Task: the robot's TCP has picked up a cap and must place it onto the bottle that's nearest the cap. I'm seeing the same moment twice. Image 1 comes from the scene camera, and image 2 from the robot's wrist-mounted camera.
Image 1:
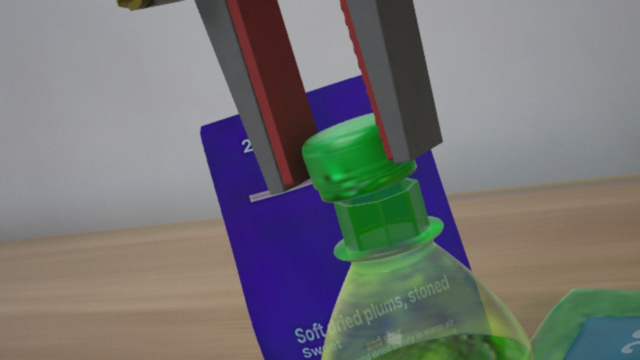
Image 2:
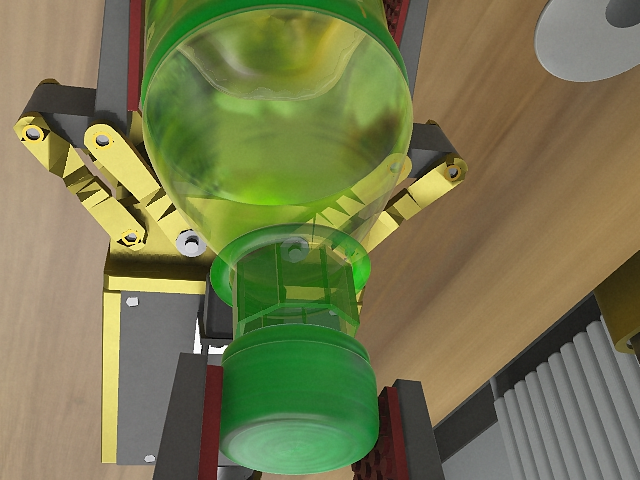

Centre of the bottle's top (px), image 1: [375, 191]
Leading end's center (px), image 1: [369, 183]
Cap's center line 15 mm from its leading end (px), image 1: [351, 133]
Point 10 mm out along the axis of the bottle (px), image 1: [366, 158]
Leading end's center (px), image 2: [295, 361]
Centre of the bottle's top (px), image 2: [296, 336]
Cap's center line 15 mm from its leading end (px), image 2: [295, 437]
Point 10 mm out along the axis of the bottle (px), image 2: [299, 384]
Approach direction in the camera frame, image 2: [-0.09, -0.79, 0.61]
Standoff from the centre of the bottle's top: 4 mm
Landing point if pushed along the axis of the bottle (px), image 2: [294, 345]
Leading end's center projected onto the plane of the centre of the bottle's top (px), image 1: [372, 195]

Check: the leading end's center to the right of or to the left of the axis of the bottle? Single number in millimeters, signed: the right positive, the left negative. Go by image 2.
0

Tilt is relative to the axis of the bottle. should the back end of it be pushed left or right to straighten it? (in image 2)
right

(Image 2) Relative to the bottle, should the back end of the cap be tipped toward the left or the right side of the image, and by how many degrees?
Toward the right side, 4 degrees

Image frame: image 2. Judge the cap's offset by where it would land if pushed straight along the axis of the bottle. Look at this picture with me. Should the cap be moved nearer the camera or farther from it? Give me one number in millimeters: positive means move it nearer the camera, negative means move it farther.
+4 mm

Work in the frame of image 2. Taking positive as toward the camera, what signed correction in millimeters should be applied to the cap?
+4 mm

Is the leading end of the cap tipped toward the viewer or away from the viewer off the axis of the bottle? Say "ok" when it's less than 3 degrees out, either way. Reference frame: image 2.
ok

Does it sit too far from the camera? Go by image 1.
No.

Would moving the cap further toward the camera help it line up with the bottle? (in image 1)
No
